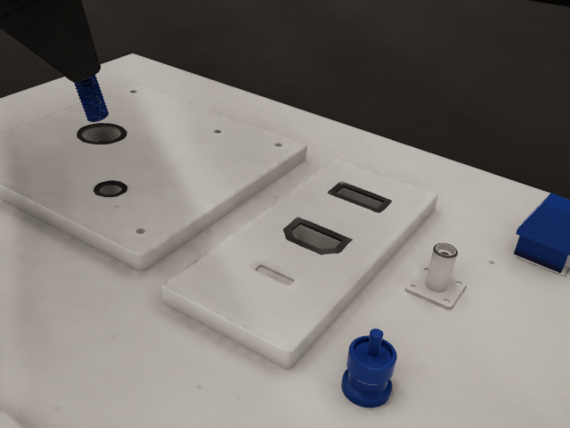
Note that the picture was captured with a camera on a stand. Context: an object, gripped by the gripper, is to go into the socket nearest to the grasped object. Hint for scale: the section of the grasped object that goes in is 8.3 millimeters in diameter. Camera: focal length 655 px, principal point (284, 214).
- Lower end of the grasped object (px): (98, 116)
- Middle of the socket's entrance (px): (110, 188)
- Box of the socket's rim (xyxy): [98, 183, 121, 194]
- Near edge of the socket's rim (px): (111, 194)
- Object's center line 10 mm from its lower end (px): (90, 92)
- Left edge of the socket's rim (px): (98, 189)
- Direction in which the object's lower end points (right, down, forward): [0.13, 0.79, 0.60]
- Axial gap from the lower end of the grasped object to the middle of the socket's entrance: 28.2 mm
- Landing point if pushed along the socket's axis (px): (103, 181)
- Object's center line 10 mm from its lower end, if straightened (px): (96, 91)

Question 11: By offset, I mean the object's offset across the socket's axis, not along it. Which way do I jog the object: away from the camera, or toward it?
toward

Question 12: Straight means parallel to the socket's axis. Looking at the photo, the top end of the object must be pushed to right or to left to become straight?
right

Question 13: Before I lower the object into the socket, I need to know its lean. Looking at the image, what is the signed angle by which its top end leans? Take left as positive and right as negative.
13°

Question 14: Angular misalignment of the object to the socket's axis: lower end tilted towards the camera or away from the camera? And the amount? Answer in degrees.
1 degree away
